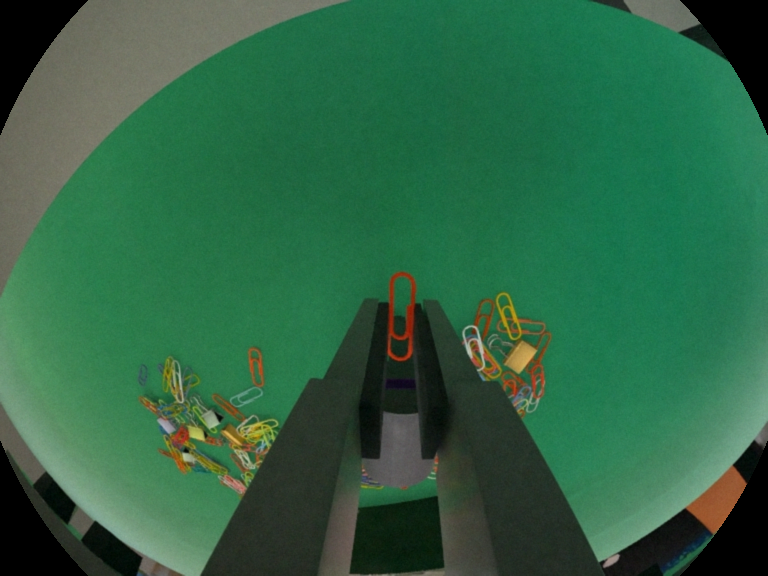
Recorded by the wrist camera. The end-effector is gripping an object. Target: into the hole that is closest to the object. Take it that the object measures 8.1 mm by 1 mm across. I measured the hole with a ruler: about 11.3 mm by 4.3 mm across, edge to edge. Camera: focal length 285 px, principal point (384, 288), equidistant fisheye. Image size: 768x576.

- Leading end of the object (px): (398, 360)
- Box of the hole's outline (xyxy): [384, 379, 421, 387]
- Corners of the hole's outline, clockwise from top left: (385, 379), (420, 379), (421, 387), (384, 387)
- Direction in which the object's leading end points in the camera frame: [0.00, 0.95, 0.31]
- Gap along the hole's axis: 8.7 mm
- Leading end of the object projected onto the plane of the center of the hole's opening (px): (397, 383)
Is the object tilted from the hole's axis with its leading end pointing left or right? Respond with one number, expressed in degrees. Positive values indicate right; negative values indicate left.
0
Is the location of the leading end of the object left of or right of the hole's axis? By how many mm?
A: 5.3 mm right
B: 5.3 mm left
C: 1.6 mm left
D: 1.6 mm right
C
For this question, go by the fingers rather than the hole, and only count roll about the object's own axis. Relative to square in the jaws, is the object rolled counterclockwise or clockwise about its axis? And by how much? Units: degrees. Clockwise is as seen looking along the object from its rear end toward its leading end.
14° clockwise
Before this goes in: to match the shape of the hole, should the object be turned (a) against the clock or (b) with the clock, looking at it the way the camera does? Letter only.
a
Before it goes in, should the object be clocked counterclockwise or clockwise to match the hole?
counterclockwise
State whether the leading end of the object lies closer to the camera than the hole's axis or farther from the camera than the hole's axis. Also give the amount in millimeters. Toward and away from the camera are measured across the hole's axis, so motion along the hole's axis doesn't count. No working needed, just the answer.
0.2 mm farther
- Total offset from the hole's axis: 1.6 mm
